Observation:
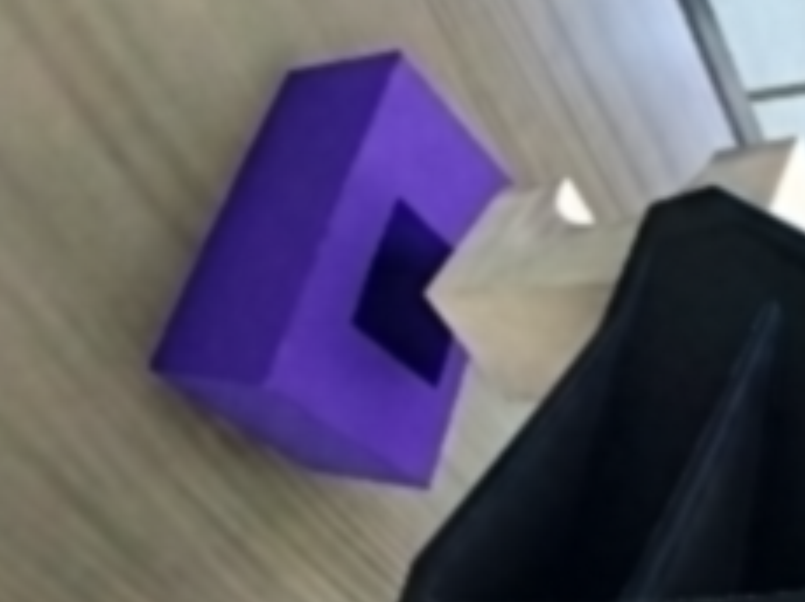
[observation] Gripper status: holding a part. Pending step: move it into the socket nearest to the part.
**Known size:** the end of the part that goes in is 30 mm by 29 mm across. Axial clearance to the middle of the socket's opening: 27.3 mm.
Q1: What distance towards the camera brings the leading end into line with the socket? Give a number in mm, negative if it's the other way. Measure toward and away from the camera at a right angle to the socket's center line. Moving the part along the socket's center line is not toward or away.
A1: -9.2
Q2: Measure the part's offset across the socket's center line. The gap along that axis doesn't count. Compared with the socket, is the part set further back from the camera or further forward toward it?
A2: Further forward
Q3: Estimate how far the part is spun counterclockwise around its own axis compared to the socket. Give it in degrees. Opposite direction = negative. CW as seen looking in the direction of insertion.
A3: -17
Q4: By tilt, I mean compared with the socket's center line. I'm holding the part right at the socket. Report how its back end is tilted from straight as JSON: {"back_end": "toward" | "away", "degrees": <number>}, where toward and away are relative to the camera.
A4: {"back_end": "toward", "degrees": 8}
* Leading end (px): [501, 296]
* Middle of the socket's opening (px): [417, 294]
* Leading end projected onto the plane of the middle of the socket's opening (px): [388, 296]
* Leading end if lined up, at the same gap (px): [528, 293]
